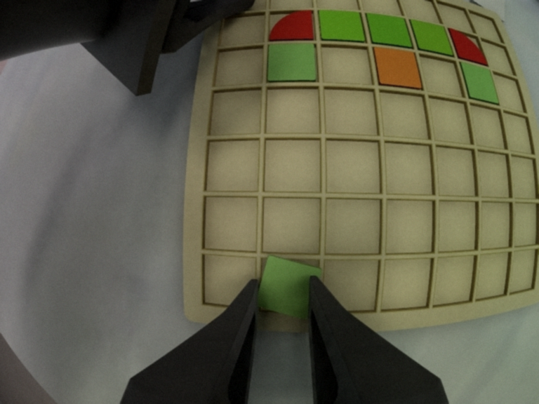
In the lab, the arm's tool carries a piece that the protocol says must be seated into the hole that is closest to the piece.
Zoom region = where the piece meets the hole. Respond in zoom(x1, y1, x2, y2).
zoom(250, 220, 350, 320)
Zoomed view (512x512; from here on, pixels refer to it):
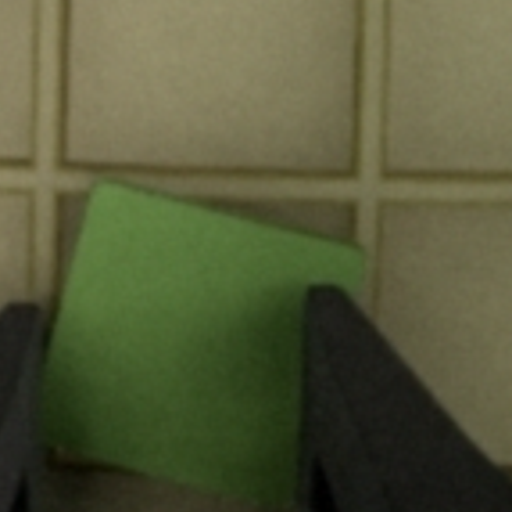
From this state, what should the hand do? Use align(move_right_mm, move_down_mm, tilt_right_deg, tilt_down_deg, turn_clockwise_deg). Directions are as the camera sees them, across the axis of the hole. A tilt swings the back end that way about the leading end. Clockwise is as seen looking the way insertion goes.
align(0.3, 0.3, 0, 1, -13)
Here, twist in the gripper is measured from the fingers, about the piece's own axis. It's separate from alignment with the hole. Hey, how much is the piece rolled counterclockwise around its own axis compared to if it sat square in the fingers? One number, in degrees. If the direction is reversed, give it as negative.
-14
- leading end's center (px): (196,339)
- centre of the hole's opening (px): (200,340)
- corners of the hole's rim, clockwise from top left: (58,195), (353,205), (338,476), (52,463)
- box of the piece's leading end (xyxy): [29, 171, 367, 498]
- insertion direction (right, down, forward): [0.12, 0.07, 0.99]
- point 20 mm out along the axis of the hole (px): (187,405)
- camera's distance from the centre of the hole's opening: 12.2 cm
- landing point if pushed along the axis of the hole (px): (196,337)
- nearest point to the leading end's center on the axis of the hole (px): (199,343)
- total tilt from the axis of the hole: 1 degree
